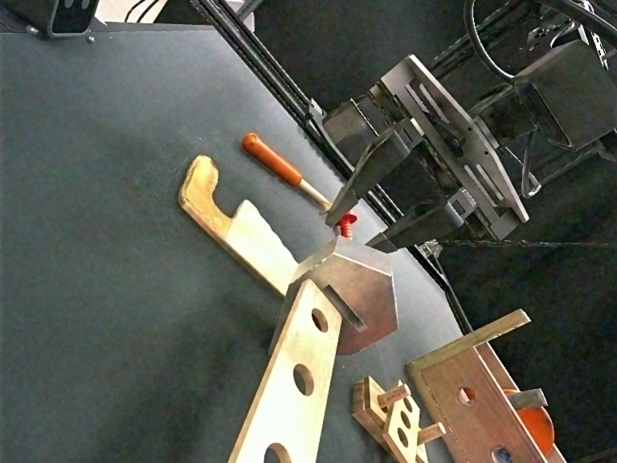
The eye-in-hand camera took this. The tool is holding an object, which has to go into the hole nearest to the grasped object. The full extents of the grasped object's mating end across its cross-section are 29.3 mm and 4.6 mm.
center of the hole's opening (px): (343, 307)
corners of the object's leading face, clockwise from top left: (302, 281), (309, 277), (342, 315), (335, 319)
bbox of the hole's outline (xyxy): [321, 284, 364, 329]
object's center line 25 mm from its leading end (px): (314, 328)
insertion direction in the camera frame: [0.18, -0.33, 0.93]
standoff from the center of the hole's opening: 2.3 mm
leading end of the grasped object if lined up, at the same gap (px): (342, 309)
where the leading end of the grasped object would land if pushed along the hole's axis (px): (323, 296)

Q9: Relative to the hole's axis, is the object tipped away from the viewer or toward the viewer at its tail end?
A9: away

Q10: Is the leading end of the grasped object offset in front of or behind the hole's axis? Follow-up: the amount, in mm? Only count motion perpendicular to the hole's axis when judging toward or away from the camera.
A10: in front, 3.3 mm

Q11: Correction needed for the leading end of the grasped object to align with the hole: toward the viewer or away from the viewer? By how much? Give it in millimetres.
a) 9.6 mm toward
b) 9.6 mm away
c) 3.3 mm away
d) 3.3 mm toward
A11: c
